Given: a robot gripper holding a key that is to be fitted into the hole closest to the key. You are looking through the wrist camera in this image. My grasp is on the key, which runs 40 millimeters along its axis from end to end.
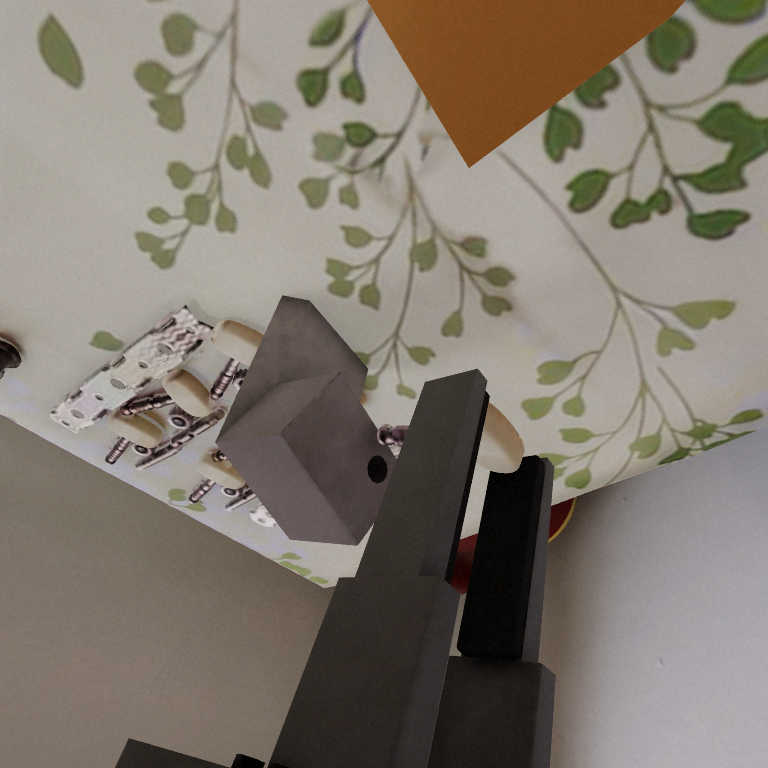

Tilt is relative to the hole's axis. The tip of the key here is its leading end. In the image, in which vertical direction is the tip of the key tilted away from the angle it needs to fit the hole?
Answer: Up
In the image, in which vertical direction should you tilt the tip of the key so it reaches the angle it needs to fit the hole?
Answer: Down
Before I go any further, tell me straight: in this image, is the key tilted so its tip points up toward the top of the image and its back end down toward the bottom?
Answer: Yes
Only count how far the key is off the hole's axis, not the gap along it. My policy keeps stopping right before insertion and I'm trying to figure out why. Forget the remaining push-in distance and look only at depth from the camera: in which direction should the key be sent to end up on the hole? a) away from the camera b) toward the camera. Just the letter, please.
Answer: b
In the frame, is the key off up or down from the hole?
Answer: up
